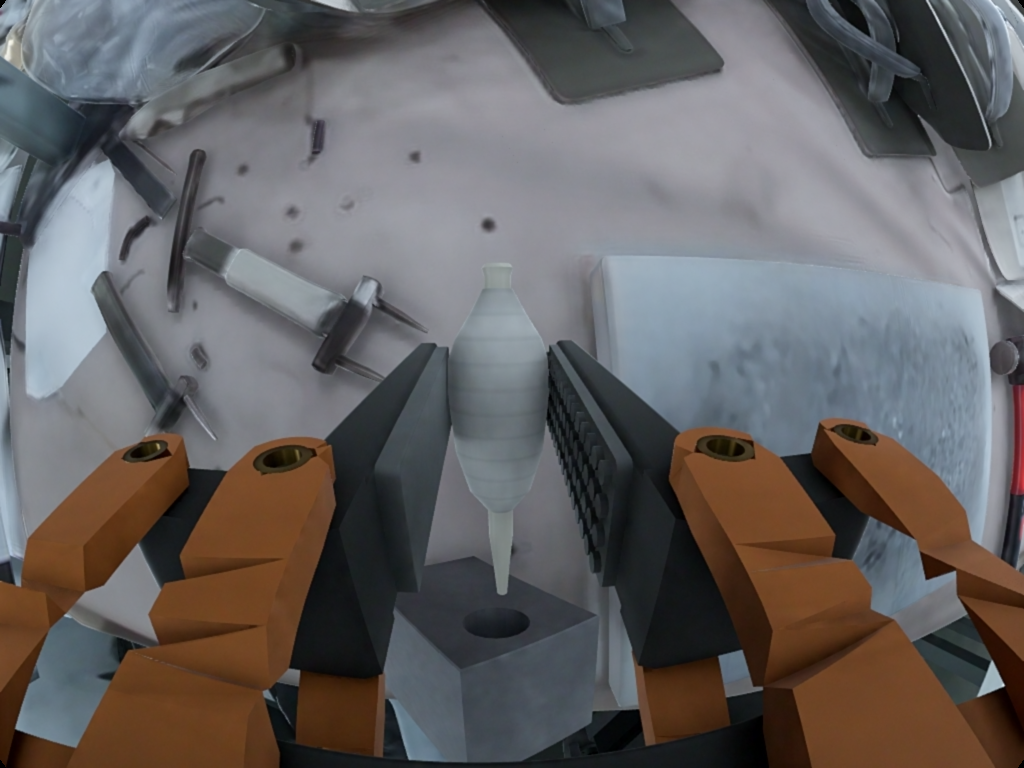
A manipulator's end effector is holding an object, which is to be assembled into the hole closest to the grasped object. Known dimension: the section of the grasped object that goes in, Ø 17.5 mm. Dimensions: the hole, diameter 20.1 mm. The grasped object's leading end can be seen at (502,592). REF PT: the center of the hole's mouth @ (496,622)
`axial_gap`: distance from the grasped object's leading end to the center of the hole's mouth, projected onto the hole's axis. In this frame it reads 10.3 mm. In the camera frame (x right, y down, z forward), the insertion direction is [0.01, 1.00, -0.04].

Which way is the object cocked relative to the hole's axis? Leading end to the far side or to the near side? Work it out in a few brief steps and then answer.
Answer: If it were straight, the object would be seen about 65° from end-on
It's seen about 53° from end-on
Its back end leans 65 - 53 = 12° to the near side, so its leading end points to the far side
So: Far side
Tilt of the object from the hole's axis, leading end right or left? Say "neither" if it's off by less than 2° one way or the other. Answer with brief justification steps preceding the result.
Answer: Leading end at (502,592)
50 mm back along its center line: (499,427)
If it were straight, that would be at (499,421)
The difference has a component of 0.8 px left
At about 3.84 px/mm, that's 0.8 / 3.84 = 0.2 mm
Its back end leans asin(0.2 / 50) = 0° that way
So: neither
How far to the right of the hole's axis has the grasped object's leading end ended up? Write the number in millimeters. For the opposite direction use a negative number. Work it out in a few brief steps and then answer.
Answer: Leading end at (502,592), hole at (496,622)
Gap along the axis ≈ 10.3 mm
Pushed straight in, it lands at (502,622)
Its miss has a component of 6.5 px right
Scale that way ≈ 3.38 px/mm
Offset = 6.5 / 3.38 = 1.9 mm
So: 1.9
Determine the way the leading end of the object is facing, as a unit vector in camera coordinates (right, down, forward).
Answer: [0.01, 0.99, 0.17]
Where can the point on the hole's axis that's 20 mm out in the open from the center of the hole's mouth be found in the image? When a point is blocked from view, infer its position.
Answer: (494,561)
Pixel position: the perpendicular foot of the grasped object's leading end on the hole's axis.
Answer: (495,592)
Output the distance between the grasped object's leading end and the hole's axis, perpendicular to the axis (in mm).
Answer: 1.9
